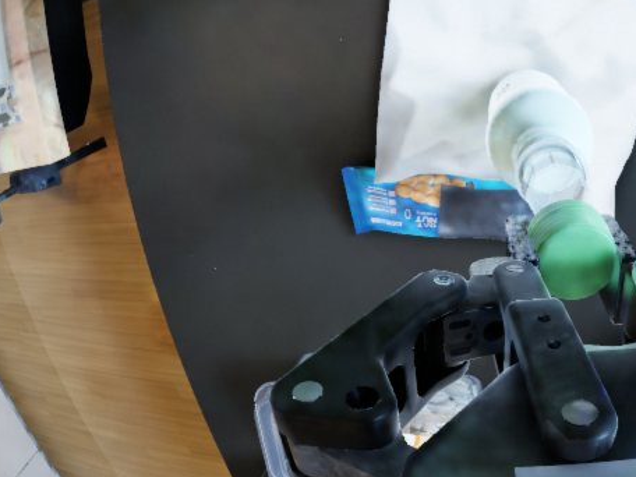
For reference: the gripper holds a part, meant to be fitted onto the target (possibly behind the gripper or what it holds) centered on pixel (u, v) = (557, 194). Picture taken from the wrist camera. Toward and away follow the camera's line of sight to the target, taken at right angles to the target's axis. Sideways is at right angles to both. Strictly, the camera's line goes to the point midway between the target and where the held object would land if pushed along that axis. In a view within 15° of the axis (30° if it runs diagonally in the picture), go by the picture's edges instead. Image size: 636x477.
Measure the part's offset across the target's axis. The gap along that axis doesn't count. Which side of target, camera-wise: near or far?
Far.
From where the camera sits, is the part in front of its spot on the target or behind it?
behind
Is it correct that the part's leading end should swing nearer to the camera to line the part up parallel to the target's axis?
No
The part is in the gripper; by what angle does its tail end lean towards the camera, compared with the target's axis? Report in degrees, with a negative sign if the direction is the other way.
-3
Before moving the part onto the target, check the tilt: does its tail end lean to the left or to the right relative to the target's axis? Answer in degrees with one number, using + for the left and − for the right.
-2
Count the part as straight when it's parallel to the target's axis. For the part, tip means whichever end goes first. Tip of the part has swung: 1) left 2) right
1
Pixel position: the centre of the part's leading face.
[566, 237]
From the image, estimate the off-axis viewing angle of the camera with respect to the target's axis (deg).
21 degrees
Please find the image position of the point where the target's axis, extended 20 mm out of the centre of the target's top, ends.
[565, 218]
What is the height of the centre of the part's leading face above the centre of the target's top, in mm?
6.2 mm
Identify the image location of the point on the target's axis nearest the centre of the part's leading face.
[559, 201]
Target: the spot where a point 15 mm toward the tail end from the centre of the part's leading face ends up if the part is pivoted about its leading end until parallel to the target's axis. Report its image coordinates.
[572, 259]
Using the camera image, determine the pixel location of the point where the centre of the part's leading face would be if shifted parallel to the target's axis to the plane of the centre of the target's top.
[564, 229]
